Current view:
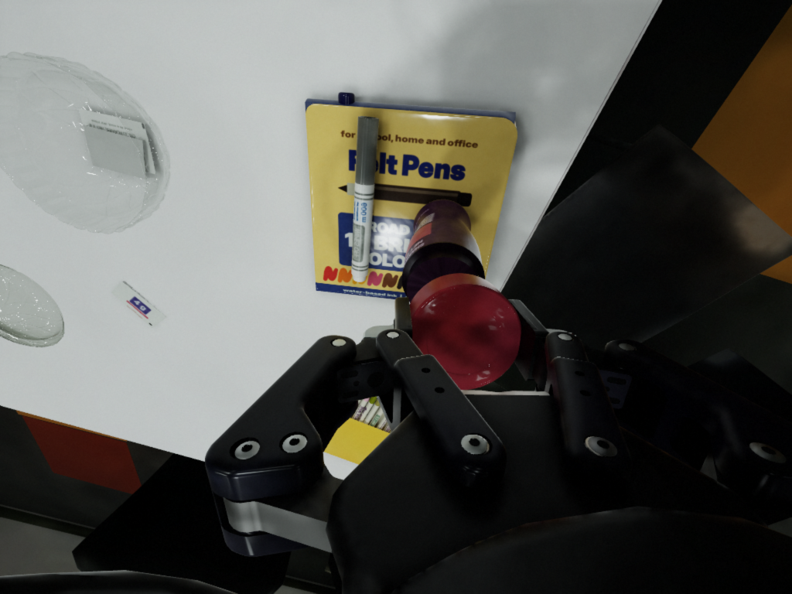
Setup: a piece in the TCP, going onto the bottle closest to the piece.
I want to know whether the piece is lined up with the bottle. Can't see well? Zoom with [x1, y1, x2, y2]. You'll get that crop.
[320, 170, 550, 400]
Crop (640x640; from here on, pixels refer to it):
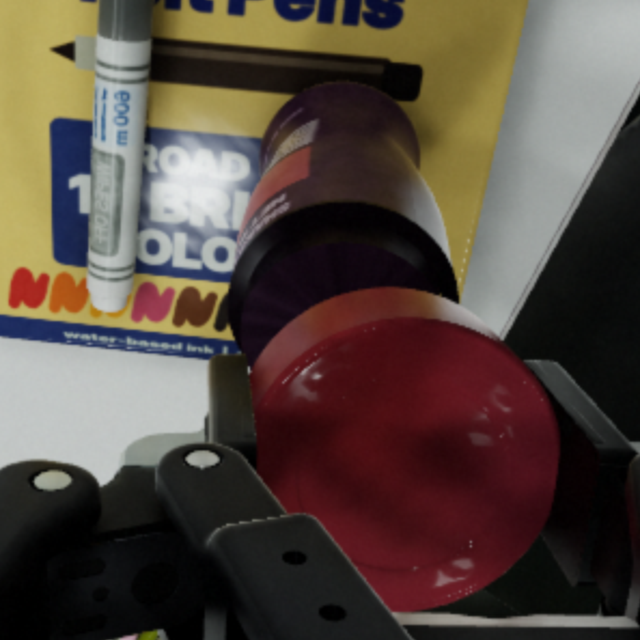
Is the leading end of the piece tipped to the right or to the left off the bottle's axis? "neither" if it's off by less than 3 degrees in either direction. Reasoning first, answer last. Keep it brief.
Leading end at (380, 426)
20 mm back along its center line: (401, 474)
If it were straight, that would be at (386, 501)
The difference has a component of 16.3 px to the right
At about 6.62 px/mm, that's 16.3 / 6.62 = 2.5 mm
Its rear end leans asin(2.5 / 20) = 7° that way, so its leading end points to the left
Final answer: Left
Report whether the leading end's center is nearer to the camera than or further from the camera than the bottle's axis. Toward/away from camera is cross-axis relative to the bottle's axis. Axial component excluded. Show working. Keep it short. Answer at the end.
Leading end at (380, 426), bottle at (341, 335)
Gap along the axis ≈ 34.9 mm
Pushed straight on, it lands at (373, 326)
Its miss has a component of 7.2 px nearer to the camera
Scale that way ≈ 4.23 px/mm
Offset = 7.2 / 4.23 = 1.7 mm
Final answer: Nearer
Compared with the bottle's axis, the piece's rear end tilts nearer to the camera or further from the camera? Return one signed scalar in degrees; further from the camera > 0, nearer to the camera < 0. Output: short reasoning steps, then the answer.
If it were straight, the piece would be seen about 36° from end-on
It's seen about 23° from end-on
Its rear end leans 36 - 23 = 13° nearer to the camera, so its leading end points further from the camera
Final answer: -13
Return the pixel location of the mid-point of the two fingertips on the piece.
(374, 401)
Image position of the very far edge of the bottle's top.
(346, 420)
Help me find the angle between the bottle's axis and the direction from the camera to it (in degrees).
30
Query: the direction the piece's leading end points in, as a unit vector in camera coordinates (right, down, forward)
[0.01, -0.29, 0.96]
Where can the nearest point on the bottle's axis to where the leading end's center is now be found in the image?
(343, 435)
